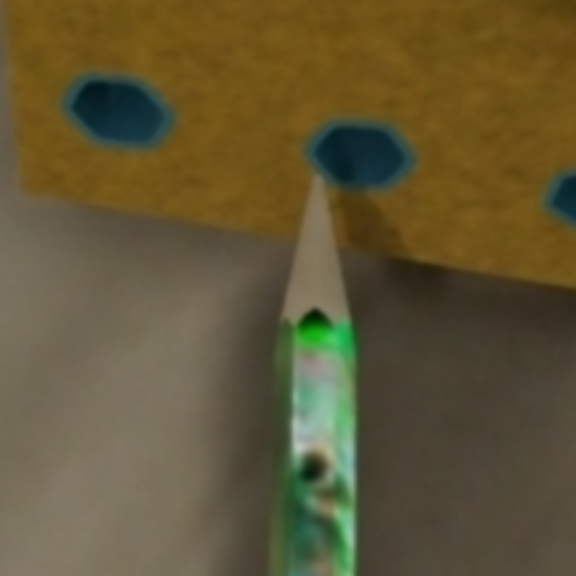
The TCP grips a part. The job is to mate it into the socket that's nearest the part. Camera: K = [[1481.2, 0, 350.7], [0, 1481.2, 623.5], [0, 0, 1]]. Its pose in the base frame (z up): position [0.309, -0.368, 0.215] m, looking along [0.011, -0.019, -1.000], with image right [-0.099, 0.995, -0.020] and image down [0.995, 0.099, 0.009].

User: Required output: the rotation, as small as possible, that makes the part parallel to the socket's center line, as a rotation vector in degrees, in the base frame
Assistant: [2, 2, -5]

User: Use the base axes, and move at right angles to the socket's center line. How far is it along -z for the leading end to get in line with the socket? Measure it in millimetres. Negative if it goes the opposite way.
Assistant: 3.9

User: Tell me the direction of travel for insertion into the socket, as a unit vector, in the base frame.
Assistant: [-0.93, 0.00, -0.36]

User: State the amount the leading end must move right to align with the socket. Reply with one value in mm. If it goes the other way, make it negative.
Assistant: 4.0

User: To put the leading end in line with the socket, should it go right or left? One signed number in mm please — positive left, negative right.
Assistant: -4.0

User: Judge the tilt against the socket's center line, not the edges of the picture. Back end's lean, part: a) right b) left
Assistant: a

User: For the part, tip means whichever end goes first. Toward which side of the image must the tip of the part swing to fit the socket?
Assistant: Right

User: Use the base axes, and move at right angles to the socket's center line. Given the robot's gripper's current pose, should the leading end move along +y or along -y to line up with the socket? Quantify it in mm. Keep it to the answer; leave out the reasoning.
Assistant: 3.7 mm +y

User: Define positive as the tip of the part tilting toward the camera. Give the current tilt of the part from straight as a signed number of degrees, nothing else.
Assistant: -2.7

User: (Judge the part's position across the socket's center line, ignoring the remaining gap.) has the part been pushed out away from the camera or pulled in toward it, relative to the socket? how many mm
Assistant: pulled in toward the camera, 4.0 mm

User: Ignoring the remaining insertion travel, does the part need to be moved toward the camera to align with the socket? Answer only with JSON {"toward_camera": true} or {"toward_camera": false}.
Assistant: {"toward_camera": false}

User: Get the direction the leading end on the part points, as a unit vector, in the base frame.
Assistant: [-0.91, -0.10, -0.40]

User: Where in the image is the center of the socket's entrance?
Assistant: [359, 156]

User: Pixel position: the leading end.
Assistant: [317, 178]

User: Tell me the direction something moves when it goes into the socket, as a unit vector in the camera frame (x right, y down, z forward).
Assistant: [0.10, -0.93, 0.35]

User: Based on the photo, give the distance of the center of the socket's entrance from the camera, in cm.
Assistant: 16.2 cm

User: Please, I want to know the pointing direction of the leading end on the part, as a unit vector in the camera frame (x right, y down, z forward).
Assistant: [0.00, -0.92, 0.39]

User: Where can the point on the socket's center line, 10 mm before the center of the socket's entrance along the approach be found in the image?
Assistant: [350, 236]

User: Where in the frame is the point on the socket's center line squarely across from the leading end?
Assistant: [353, 207]

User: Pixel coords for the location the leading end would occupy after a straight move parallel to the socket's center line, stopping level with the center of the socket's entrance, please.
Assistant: [324, 125]

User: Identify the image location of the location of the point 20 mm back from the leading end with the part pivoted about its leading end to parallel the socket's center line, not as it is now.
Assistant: [295, 350]

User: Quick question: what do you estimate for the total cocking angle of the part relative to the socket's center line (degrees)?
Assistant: 6.0
